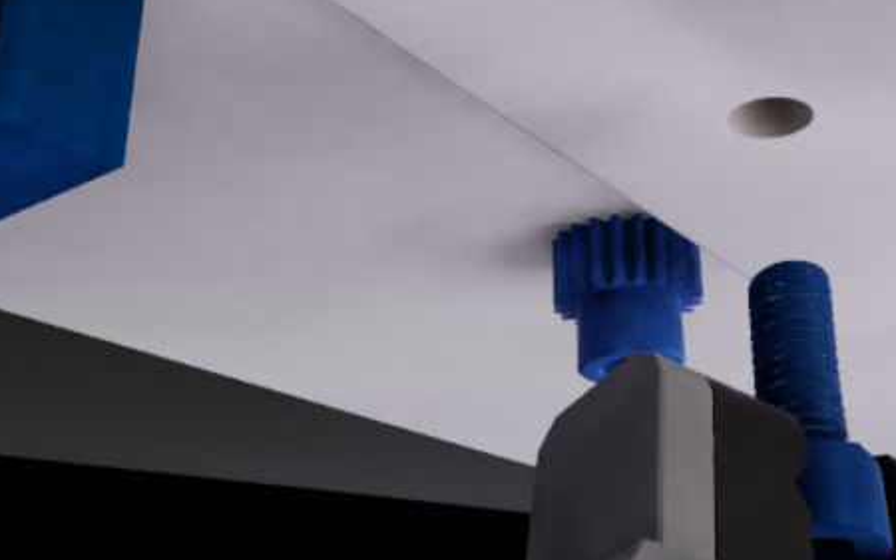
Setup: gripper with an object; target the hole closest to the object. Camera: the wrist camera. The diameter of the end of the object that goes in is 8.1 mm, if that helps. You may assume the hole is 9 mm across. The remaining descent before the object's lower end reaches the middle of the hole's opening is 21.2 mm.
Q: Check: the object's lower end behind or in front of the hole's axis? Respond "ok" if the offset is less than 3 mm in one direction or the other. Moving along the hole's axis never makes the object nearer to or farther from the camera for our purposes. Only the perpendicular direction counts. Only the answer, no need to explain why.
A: in front

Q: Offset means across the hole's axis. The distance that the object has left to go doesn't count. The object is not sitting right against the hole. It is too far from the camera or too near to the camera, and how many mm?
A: Too near to the camera, by 6.7 mm.

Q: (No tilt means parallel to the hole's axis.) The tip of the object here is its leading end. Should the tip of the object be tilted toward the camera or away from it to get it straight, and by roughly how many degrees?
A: Toward the camera, 16°

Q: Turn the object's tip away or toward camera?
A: toward
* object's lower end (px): (788, 285)
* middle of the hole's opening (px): (769, 119)
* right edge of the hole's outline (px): (812, 115)
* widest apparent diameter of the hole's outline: 86 px
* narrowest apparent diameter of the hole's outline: 40 px
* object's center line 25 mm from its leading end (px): (811, 526)
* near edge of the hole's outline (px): (767, 98)
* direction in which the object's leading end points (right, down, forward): [-0.08, -0.77, 0.63]
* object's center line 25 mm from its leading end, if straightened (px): (816, 552)
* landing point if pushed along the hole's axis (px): (768, 88)
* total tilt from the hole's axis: 16 deg
